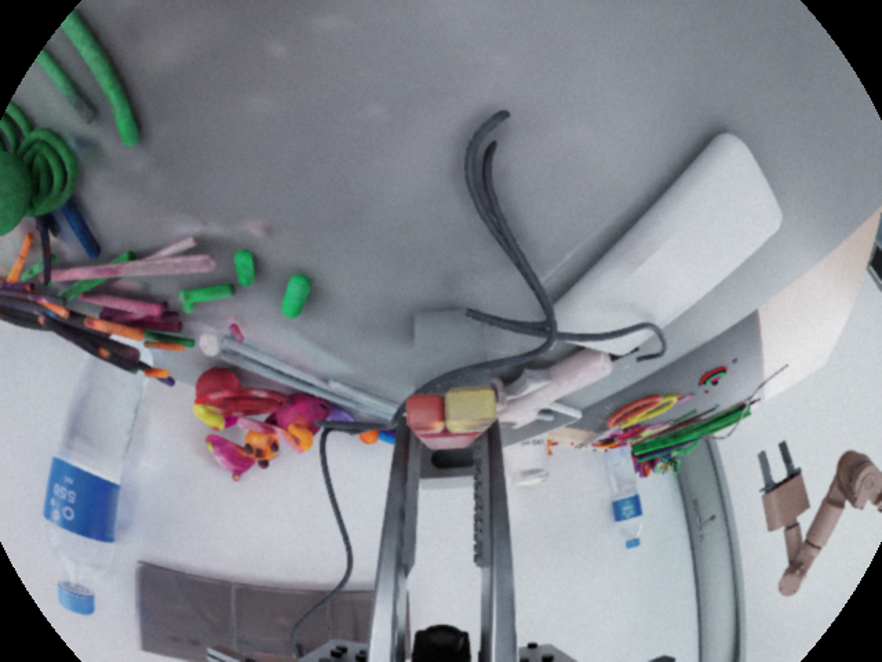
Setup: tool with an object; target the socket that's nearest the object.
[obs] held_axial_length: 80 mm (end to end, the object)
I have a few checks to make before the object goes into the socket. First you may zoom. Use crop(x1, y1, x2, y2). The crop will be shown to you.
crop(350, 300, 540, 490)
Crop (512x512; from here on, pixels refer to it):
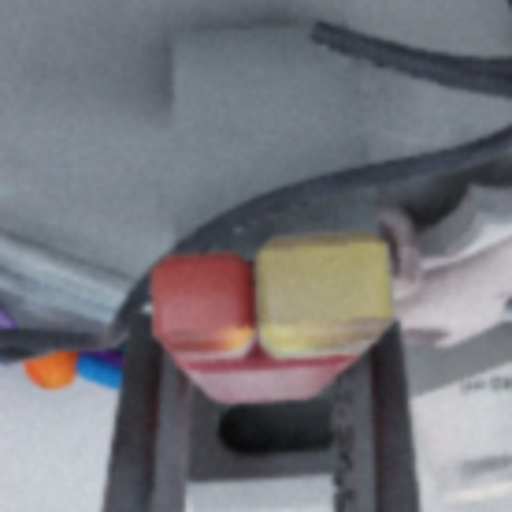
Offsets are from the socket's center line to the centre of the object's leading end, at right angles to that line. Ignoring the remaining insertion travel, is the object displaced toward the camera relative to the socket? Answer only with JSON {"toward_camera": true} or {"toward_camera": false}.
{"toward_camera": false}
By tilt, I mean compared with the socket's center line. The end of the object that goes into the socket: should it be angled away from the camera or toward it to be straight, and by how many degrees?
Toward the camera, 12°
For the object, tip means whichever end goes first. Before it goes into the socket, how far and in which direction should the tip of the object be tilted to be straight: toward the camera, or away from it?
12° toward the camera
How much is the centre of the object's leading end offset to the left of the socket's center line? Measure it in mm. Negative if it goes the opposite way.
+4
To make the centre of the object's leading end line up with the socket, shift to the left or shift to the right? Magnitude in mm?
4 mm right
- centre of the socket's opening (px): [286, 413]
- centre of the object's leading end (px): [264, 370]
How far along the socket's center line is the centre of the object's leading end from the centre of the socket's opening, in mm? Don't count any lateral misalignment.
Can't tell exactly when looking along the axis: about 0 to 8 mm. A side view would help.
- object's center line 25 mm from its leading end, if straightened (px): [267, 318]
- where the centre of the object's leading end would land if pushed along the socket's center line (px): [264, 374]
